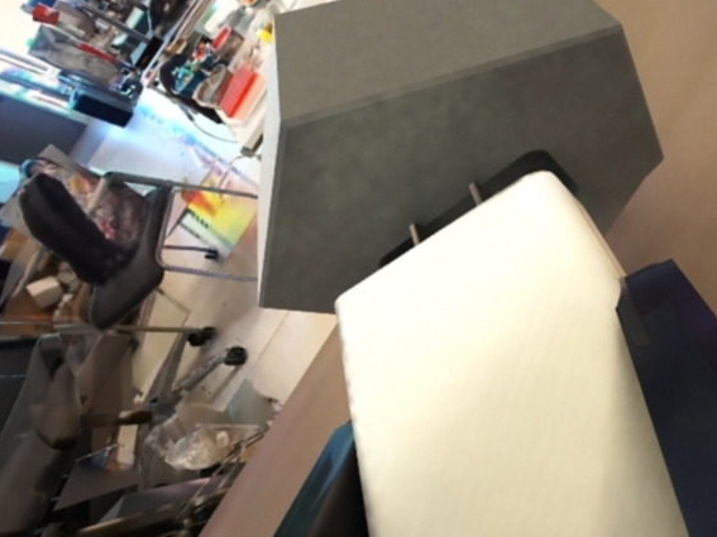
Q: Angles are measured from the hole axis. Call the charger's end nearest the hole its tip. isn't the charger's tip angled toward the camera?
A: yes
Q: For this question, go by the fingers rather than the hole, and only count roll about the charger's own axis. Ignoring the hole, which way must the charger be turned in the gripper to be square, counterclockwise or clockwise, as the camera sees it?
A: It must be turned counterclockwise in the gripper.
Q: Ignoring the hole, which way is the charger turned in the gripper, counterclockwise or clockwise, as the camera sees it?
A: It's turned clockwise in the gripper.
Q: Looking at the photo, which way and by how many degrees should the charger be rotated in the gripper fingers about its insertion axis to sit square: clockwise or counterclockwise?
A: counterclockwise, 1.7°
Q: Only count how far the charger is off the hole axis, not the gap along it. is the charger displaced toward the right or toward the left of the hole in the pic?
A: toward the left
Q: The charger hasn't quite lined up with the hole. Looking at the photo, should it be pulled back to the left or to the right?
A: It should be pulled back to the right.
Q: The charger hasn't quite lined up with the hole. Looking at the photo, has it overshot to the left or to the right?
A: It has overshot to the left.
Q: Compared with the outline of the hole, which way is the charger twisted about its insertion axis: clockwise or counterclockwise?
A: It's twisted clockwise.
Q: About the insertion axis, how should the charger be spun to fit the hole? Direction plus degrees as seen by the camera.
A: CCW 1.7°
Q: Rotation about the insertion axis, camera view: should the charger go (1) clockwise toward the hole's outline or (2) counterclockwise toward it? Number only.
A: 2
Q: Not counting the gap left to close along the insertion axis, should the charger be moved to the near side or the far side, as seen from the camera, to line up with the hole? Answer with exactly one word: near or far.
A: far
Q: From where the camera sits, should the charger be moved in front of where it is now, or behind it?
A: behind
